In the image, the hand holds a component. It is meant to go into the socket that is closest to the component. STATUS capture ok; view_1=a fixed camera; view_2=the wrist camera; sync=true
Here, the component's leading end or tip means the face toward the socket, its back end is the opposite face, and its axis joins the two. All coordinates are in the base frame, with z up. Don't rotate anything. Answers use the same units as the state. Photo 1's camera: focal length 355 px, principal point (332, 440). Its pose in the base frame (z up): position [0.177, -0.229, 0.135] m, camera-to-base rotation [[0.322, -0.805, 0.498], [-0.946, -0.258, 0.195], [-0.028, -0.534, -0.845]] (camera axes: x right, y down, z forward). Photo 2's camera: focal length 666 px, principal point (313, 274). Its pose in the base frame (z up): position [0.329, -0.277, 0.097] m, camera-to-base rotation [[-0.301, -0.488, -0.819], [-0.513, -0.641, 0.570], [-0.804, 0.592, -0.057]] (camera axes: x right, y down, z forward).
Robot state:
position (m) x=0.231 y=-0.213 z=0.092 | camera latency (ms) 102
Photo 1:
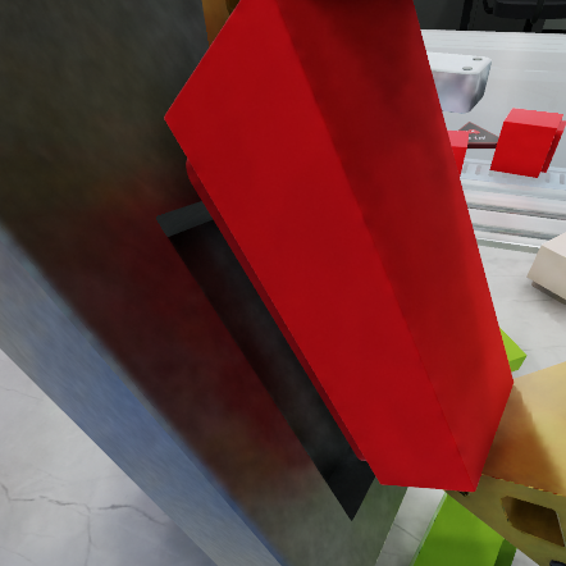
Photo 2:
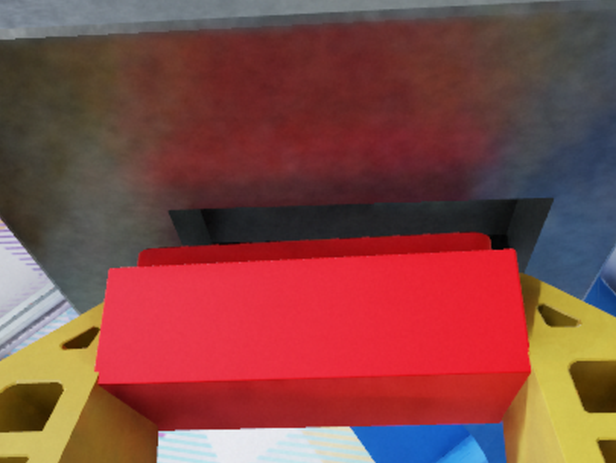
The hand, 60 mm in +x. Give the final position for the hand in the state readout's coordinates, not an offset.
x=0.291 y=-0.213 z=0.092
